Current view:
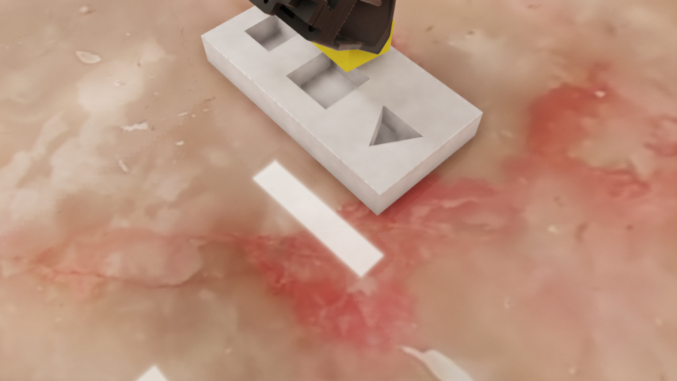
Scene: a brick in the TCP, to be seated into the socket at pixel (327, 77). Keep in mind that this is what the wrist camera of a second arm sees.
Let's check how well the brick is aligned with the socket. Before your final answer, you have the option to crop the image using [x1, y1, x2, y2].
[260, 0, 480, 220]
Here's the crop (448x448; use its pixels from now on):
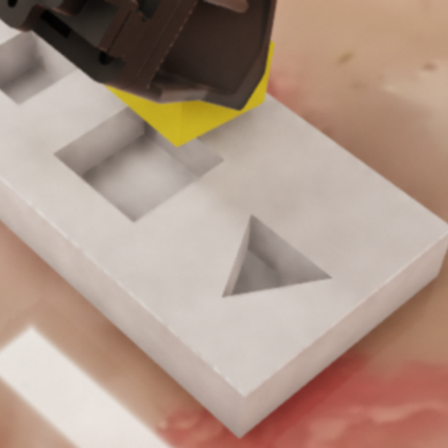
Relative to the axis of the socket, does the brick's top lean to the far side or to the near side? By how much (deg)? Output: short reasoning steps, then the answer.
If it were straight, the brick would be seen about 48° from end-on
It's seen about 52° from end-on
Its top leans 52 - 48 = 4° to the far side, so its lower end points to the near side
Answer: 4° to the far side
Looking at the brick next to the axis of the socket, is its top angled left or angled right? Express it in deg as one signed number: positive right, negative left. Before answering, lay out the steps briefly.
Lower end at x=183, y=93
10 mm back along its center line: x=186, y=62
If it were straight, that would be at x=184, y=64
The difference has a component of 2.4 px right
At about 3.75 px/mm, that's 2.4 / 3.75 = 0.6 mm
Its top leans asin(0.6 / 10) = 3° that way, so its lower end points left
Answer: +3
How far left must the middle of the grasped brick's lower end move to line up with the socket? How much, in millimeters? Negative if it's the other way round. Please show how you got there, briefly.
Lower end at x=183, y=93, socket at x=138, y=157
Gap along the axis ≈ 8.7 mm
Pushed straight in, it lands at x=182, y=117
Its miss has a component of 43.7 px right
Scale that way ≈ 3.61 px/mm
Offset = 43.7 / 3.61 = 12.1 mm
Answer: +12.1
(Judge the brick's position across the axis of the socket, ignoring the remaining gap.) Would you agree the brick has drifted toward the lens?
No
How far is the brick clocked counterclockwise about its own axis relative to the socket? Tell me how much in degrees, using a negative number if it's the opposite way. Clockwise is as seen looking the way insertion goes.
-3
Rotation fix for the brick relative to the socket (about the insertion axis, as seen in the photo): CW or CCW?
CCW
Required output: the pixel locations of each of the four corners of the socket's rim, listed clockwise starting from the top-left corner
x=52, y=154, x=143, y=96, x=225, y=160, x=133, y=222
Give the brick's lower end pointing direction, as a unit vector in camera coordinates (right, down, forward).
[-0.07, 0.59, 0.80]
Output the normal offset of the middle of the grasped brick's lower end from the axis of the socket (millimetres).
19.7
